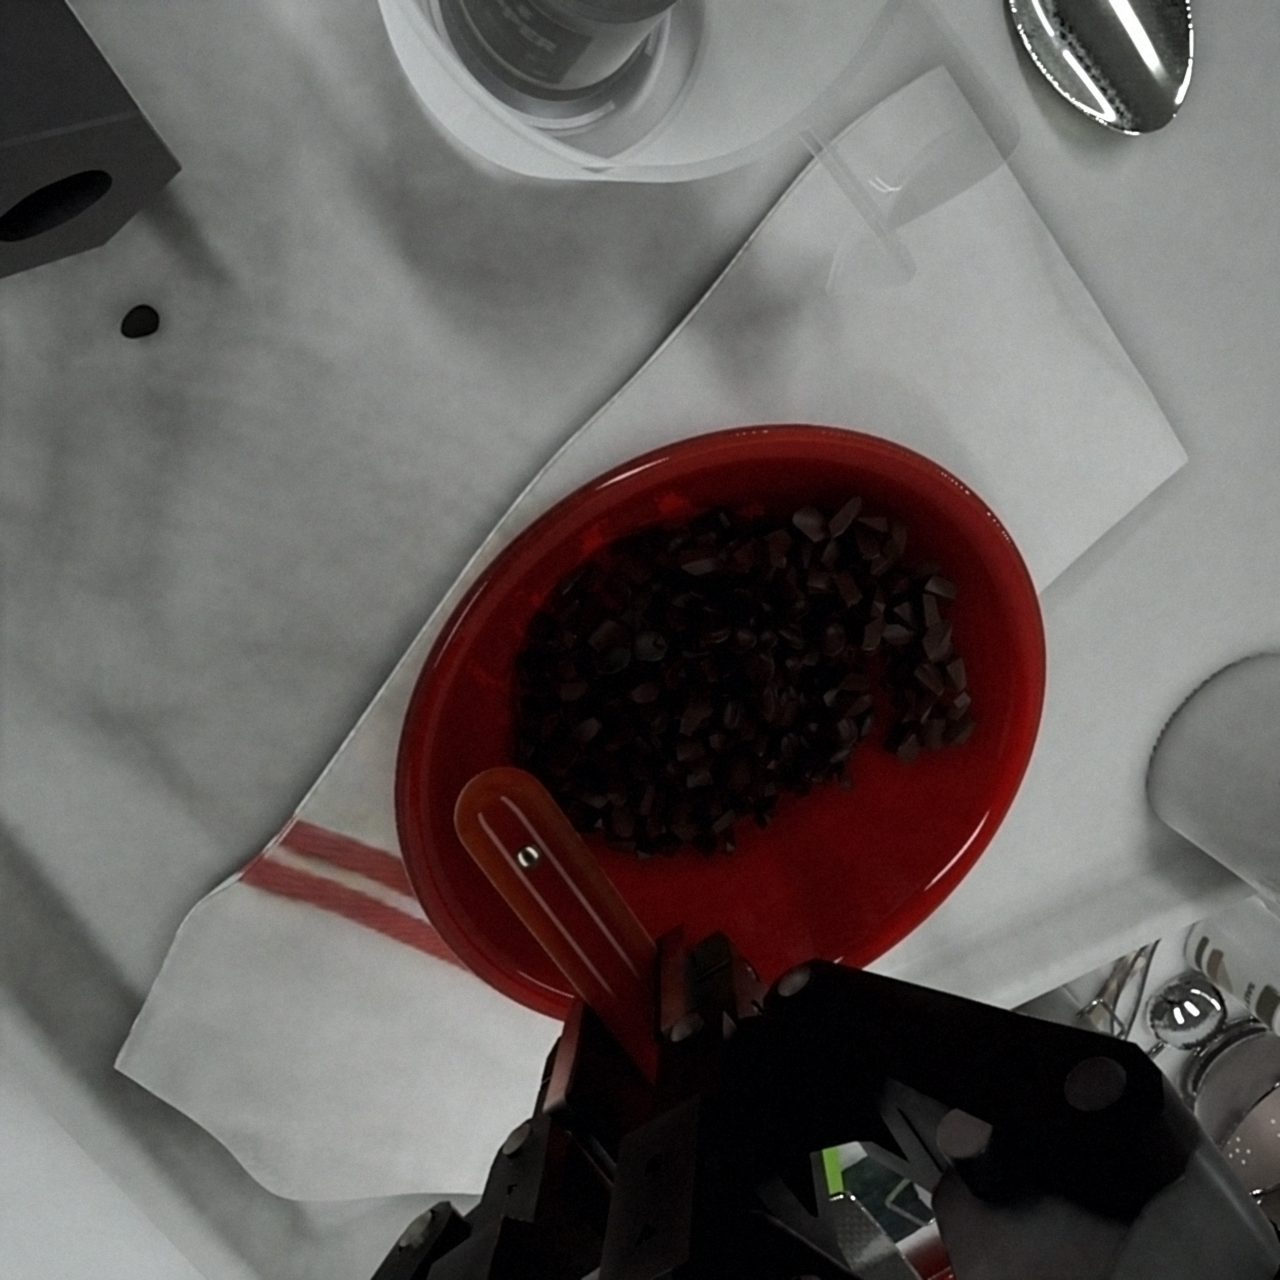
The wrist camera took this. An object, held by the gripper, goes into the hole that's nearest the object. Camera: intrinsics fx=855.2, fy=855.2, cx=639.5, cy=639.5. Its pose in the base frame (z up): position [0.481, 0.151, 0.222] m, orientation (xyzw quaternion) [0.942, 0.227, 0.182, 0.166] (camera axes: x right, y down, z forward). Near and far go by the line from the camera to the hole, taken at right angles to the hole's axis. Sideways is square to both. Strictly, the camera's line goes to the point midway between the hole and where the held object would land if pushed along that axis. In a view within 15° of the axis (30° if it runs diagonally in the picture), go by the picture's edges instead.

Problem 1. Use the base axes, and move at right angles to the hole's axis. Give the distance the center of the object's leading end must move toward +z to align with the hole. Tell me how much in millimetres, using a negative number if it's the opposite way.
0

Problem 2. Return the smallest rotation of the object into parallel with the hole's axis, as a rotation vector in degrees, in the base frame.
[6, 9, -3]

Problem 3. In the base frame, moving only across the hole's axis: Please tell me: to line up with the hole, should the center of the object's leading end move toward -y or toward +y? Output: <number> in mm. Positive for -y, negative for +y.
0

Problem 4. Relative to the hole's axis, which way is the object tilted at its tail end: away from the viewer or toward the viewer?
Toward

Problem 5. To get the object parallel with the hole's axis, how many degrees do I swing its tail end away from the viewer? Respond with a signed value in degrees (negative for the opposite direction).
11.1

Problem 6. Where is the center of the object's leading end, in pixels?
x=475, y=777

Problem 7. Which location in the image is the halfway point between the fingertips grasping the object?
x=661, y=997

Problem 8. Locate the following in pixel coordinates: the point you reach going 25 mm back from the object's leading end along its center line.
x=555, y=884

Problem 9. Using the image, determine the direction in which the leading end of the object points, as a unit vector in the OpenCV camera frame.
[-0.58, -0.81, -0.09]

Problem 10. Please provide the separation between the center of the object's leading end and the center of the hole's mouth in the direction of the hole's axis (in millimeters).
109

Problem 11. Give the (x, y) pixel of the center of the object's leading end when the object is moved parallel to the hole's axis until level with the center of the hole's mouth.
x=50, y=207
